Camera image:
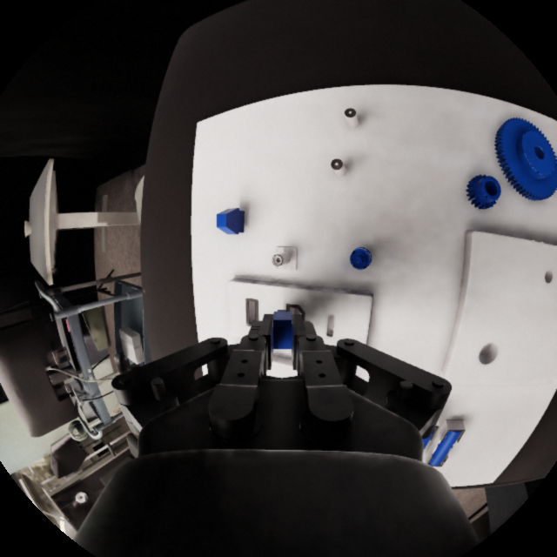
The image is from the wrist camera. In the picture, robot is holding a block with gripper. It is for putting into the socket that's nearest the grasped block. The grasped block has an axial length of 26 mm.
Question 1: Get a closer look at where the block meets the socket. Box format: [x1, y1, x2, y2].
[220, 260, 320, 360]
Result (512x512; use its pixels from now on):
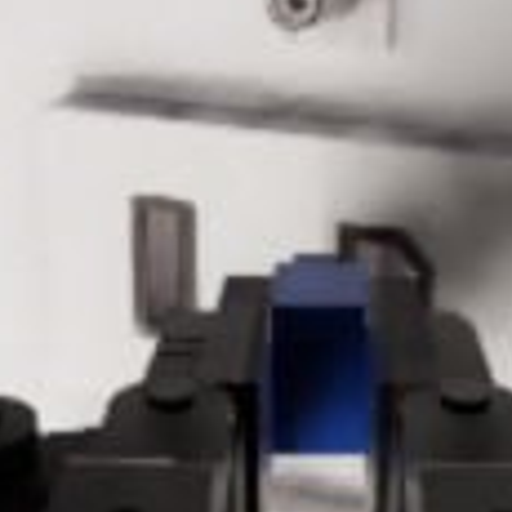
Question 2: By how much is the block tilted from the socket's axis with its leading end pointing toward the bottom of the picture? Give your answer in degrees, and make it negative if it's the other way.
0
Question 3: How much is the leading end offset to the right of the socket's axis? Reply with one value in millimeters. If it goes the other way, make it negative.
-7.7
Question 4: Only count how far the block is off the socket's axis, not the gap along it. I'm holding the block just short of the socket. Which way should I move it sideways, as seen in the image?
Right.
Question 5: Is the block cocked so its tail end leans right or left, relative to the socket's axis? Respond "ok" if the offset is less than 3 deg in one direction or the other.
Right
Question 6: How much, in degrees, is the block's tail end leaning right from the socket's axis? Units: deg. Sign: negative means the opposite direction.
23
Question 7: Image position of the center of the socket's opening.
(382, 305)
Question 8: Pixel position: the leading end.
(320, 307)
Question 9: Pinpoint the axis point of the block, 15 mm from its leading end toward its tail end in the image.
(319, 347)
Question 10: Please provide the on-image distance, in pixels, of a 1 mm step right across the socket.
6.5
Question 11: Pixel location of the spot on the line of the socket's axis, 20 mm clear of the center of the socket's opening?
(329, 354)
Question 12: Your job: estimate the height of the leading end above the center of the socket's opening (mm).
5.2
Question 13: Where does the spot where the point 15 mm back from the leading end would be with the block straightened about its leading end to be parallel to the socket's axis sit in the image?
(275, 343)
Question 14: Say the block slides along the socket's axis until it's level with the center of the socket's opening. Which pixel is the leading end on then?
(334, 296)
